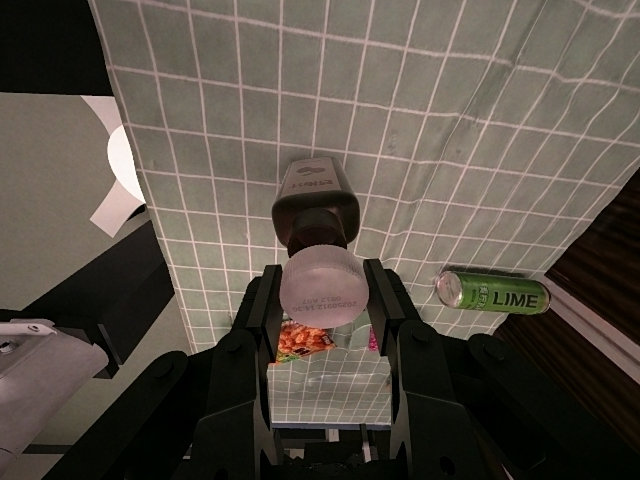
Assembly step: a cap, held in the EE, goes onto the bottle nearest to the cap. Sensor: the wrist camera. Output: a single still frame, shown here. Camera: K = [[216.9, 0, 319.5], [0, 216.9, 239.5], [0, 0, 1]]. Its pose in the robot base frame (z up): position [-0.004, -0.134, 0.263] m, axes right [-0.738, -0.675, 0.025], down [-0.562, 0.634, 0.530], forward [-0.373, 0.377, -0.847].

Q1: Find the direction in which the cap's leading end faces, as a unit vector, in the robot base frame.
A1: [0.00, 0.00, -1.00]
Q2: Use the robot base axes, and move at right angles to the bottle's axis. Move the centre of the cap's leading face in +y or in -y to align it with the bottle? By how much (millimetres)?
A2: -y, 1.2 mm
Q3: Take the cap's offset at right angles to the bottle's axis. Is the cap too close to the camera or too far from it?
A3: Too far
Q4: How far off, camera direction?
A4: 4.2 mm too far from the camera.
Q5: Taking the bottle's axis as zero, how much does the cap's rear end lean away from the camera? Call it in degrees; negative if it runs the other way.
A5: 0
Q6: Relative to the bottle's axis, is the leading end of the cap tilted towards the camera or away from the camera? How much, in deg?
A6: 0 degrees
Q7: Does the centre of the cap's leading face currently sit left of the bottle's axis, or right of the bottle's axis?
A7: right
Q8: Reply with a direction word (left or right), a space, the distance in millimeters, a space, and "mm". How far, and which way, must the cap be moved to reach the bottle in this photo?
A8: left 2.6 mm
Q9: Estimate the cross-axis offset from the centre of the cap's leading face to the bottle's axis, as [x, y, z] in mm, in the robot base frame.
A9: [4.8, -1.2, 0.0]
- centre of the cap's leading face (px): [323, 278]
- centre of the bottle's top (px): [317, 250]
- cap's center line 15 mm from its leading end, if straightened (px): [324, 300]
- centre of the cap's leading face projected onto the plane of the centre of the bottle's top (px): [322, 256]
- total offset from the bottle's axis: 4.9 mm
